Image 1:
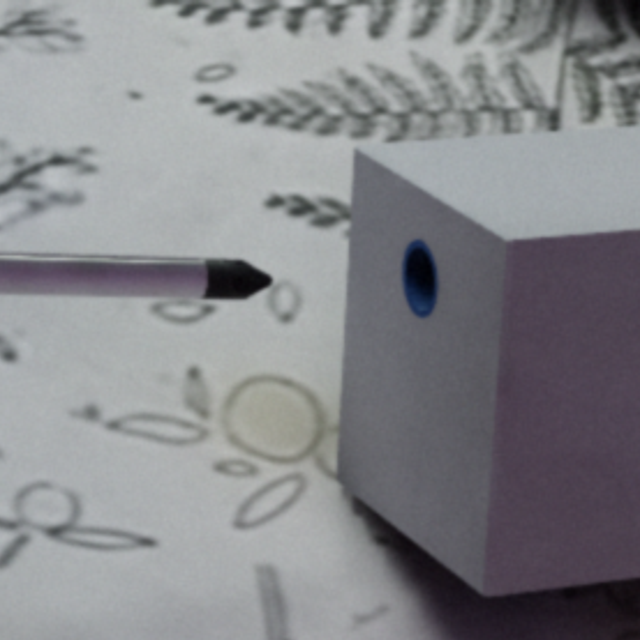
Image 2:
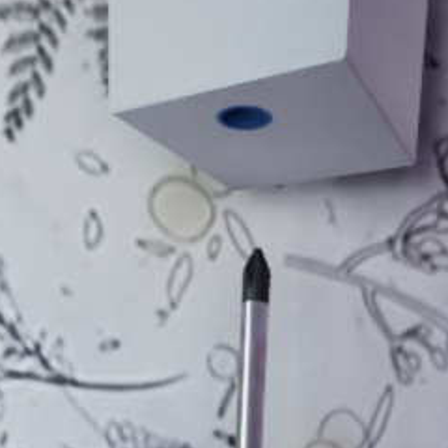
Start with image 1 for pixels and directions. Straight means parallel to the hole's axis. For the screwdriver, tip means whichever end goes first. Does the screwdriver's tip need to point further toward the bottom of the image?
No
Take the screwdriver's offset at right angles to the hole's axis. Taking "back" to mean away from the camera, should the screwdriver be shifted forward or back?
back
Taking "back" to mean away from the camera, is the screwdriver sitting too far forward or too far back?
too far forward
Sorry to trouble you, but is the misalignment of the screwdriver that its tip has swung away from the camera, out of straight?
Yes
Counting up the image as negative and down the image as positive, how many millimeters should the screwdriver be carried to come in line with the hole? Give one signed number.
+1 mm
